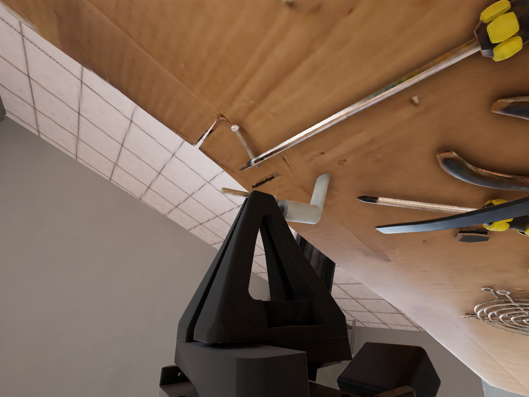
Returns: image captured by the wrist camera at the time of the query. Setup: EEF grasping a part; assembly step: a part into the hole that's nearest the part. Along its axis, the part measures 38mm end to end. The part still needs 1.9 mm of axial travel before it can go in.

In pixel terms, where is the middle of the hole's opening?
(281, 209)
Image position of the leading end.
(277, 200)
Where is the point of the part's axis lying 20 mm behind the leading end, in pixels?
(249, 195)
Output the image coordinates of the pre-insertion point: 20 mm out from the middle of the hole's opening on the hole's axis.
(253, 205)
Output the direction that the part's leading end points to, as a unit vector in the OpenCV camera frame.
[0.84, 0.15, 0.52]
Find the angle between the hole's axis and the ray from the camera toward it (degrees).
54
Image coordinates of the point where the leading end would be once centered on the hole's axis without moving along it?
(278, 209)
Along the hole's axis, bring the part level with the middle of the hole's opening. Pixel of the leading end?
(280, 201)
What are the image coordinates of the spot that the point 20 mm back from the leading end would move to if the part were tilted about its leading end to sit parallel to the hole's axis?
(249, 195)
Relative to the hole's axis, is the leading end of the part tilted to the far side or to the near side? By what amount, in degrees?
0°
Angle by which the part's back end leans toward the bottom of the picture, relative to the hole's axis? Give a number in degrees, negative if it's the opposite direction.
0
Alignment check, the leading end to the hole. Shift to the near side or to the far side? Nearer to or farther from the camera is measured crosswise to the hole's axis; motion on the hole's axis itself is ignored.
near side
